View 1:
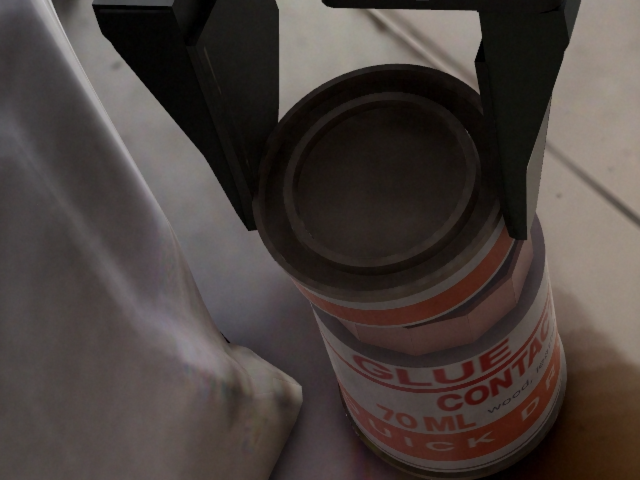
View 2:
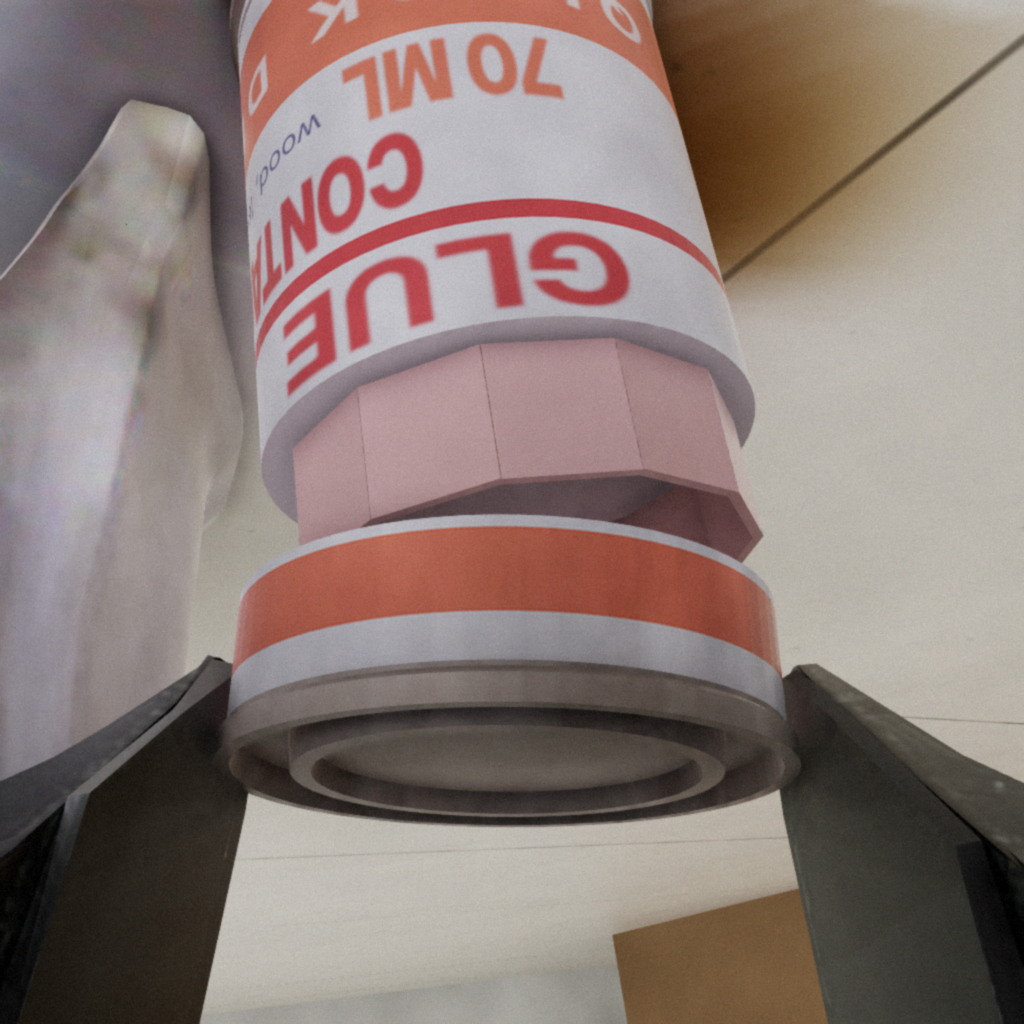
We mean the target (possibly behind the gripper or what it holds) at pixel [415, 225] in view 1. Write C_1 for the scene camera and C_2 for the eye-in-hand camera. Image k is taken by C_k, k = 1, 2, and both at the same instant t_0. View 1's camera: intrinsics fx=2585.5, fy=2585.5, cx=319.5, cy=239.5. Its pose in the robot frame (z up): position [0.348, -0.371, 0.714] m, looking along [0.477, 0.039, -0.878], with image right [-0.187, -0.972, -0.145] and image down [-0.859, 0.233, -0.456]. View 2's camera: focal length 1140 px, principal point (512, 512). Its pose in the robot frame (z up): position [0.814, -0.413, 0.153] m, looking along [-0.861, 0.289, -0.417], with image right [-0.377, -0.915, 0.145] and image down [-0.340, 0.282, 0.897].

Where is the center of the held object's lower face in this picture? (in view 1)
(398, 214)
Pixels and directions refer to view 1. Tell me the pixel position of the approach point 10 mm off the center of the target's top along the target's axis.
(411, 208)
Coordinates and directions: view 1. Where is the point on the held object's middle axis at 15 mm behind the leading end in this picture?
(383, 187)
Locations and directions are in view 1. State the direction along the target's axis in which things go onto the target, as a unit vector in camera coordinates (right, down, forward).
[0.14, 0.46, 0.88]
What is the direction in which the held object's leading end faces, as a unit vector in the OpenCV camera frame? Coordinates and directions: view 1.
[0.28, 0.47, 0.84]
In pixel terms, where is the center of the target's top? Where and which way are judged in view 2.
(532, 579)
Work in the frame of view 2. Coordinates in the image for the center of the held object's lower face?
(508, 623)
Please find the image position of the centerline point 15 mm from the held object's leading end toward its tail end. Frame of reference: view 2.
(508, 738)
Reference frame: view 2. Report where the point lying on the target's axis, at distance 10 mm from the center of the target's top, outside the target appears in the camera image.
(544, 650)
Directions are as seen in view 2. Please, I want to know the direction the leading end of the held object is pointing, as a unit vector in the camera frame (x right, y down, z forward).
[0.00, -0.91, 0.42]
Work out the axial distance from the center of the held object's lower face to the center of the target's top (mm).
6
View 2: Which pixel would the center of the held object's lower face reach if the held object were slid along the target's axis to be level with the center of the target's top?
(502, 582)
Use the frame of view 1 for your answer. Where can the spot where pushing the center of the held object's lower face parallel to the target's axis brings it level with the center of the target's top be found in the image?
(400, 223)
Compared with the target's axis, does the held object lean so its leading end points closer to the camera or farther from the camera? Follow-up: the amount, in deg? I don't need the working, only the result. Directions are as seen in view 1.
3 degrees closer
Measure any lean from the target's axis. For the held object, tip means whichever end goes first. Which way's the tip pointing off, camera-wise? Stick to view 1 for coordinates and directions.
Toward the camera.
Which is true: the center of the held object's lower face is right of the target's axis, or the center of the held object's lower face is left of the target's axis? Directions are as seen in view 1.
Left
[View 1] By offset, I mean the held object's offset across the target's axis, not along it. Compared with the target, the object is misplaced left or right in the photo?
Left
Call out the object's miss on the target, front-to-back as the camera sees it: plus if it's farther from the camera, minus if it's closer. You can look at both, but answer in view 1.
+2 mm
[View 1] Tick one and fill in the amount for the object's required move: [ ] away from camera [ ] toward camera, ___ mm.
Toward camera, 2 mm
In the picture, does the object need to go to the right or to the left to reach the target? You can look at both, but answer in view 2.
It needs to go to the right.
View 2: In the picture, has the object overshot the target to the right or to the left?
It has overshot to the left.
